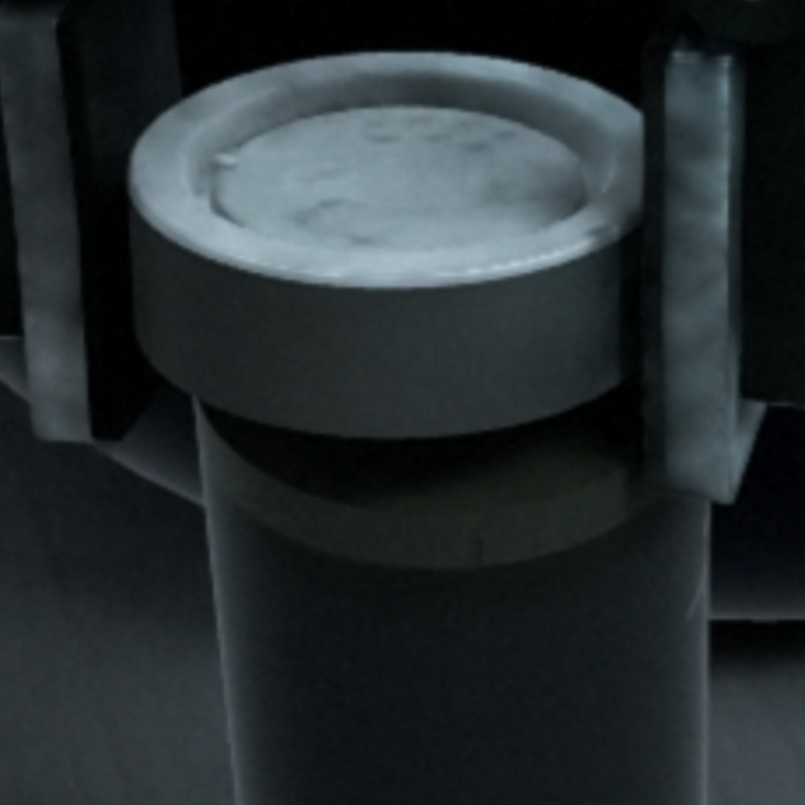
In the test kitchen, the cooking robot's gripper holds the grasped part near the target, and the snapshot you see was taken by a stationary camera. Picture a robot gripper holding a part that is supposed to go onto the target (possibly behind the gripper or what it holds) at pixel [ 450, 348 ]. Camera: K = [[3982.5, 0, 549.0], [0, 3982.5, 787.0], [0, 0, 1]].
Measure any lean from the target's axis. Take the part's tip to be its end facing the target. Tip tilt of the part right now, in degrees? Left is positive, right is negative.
+3°
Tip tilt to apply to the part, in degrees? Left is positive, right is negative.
-3°
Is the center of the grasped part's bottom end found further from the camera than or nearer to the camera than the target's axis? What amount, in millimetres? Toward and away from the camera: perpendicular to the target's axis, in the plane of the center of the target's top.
nearer, 2.2 mm
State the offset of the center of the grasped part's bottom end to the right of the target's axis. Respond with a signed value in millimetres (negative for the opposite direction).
-3.6
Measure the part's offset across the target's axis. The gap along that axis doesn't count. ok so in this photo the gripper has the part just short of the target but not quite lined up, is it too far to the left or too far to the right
too far to the left
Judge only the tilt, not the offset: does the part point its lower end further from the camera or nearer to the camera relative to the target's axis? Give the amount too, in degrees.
nearer, 10°
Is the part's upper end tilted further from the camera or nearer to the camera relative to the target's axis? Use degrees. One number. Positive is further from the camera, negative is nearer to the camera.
10
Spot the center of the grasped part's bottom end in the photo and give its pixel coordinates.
(401, 312)
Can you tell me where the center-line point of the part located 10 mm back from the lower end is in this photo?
(398, 192)
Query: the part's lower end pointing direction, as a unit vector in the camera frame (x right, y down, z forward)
[0.00, 0.84, 0.55]
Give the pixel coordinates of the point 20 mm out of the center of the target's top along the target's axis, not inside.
(436, 133)
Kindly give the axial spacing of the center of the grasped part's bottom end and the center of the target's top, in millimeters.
5.4 mm
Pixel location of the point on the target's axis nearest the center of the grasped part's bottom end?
(446, 292)
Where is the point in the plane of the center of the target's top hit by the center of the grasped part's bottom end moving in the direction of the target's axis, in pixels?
(405, 369)
